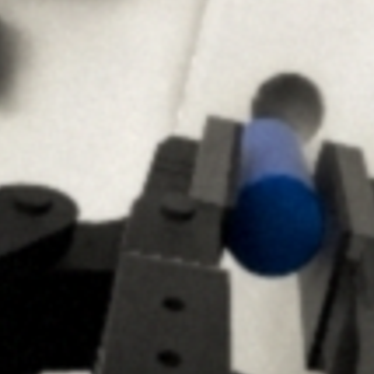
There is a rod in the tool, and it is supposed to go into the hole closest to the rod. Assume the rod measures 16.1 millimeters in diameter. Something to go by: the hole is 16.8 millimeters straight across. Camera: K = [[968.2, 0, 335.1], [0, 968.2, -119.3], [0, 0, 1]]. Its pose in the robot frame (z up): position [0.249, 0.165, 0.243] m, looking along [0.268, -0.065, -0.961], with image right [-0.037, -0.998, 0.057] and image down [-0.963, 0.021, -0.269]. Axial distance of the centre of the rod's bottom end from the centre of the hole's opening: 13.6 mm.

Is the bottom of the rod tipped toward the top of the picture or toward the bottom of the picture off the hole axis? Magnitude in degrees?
Up, 12 degrees
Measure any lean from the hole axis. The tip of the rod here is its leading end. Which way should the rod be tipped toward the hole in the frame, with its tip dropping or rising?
dropping
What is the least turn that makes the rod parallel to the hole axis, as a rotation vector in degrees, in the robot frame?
[-2, 12, 0]
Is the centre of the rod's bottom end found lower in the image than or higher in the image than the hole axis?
Lower
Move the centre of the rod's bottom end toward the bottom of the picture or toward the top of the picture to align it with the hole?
Up
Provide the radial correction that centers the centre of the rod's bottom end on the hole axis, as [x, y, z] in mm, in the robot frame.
[9.6, -5.3, 0.0]
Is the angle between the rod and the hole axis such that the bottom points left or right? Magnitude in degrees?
Left, 3 degrees
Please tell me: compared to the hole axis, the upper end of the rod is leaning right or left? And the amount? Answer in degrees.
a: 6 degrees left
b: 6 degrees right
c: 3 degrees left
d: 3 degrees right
d
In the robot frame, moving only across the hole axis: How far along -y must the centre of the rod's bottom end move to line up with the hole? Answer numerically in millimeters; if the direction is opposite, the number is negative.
+5.3
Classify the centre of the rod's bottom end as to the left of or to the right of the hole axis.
Left
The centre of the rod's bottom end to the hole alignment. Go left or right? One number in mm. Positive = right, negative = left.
+5.0
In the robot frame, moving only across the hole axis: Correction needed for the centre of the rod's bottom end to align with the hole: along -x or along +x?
+x
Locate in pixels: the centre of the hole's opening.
(288, 111)
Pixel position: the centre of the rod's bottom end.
(264, 157)
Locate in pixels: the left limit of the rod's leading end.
(225, 157)
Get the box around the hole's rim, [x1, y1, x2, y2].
[251, 73, 326, 150]
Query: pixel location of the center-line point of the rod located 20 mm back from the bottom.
(268, 181)
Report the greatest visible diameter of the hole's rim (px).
77 px
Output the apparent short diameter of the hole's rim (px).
75 px
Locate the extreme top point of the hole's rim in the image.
(289, 73)
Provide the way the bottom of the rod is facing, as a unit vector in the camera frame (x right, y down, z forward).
[-0.10, 0.06, 0.99]
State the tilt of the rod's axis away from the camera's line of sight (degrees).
12 degrees
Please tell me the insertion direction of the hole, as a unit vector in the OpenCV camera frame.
[-0.06, 0.27, 0.96]
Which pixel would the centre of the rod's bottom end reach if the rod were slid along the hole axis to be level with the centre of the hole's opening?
(265, 157)
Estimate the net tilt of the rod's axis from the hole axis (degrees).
12 degrees
